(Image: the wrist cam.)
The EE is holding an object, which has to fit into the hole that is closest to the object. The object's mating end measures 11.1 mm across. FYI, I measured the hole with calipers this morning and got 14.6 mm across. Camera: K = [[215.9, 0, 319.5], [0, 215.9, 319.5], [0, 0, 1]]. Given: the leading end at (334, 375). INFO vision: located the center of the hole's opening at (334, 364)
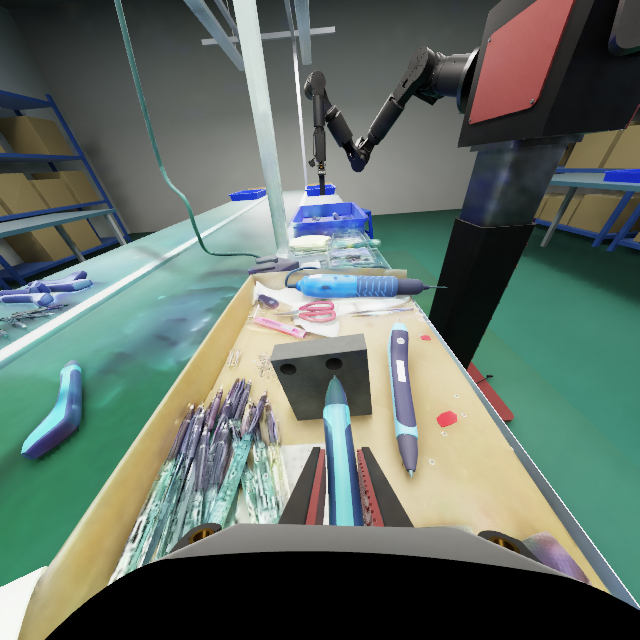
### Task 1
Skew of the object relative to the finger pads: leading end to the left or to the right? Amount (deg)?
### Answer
1 degree left
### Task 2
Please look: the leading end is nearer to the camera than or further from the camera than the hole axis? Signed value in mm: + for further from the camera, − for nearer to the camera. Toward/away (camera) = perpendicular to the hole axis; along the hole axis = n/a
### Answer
9.9
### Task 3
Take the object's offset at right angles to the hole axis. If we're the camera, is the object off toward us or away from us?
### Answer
away from us
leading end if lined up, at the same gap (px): (334, 367)
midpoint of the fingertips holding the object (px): (341, 470)
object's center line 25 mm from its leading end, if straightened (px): (335, 401)
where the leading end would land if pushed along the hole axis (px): (334, 372)
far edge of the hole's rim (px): (334, 370)
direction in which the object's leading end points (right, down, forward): [0.02, -0.64, 0.77]
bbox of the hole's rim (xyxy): [325, 358, 342, 370]
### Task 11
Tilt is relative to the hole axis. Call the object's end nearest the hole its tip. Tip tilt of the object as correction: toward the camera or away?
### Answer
As correction, the tip should be tilted 4° away from the camera.
